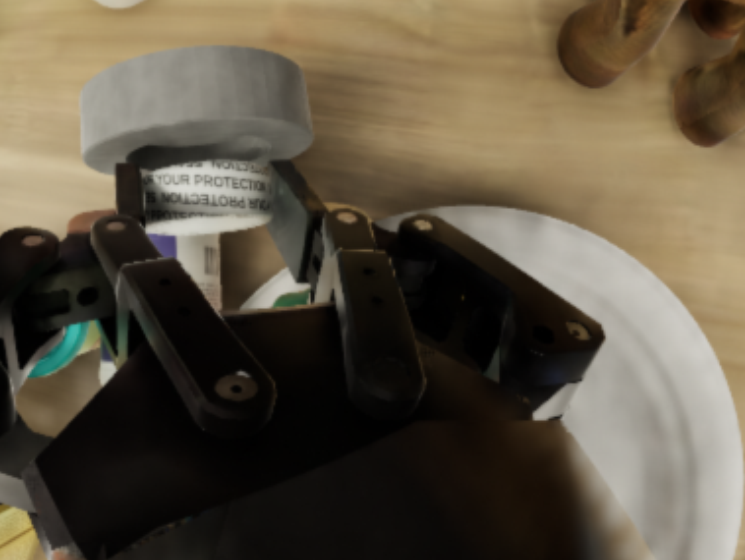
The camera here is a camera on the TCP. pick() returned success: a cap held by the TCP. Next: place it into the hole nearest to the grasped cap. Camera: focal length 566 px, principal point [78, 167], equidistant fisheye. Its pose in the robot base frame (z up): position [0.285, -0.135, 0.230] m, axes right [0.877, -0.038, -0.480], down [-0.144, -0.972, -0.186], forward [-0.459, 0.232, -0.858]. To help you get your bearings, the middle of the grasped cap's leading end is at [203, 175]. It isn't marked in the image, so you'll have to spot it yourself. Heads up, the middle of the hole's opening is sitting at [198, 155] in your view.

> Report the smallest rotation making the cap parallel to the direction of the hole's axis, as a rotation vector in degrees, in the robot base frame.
[1, 0, 0]

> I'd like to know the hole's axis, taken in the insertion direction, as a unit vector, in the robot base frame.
[0.00, 1.00, 0.00]

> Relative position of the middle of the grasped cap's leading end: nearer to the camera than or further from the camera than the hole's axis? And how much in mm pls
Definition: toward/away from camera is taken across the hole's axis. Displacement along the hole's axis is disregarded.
Can't tell exactly from this view: probably between 10 mm nearer and 1 mm further. I'd look again from closer, or from another side.

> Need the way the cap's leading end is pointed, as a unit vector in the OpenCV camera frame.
[-0.03, -0.97, 0.25]

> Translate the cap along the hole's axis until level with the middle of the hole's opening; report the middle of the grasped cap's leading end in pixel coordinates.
[201, 151]

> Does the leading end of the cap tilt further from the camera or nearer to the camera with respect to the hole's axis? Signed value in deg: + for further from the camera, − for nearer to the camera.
1.2

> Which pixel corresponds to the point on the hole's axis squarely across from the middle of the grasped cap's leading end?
[200, 179]

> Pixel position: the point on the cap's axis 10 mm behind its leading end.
[205, 208]

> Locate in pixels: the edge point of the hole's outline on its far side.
[200, 170]

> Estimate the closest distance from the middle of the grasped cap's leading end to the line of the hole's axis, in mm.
5 mm
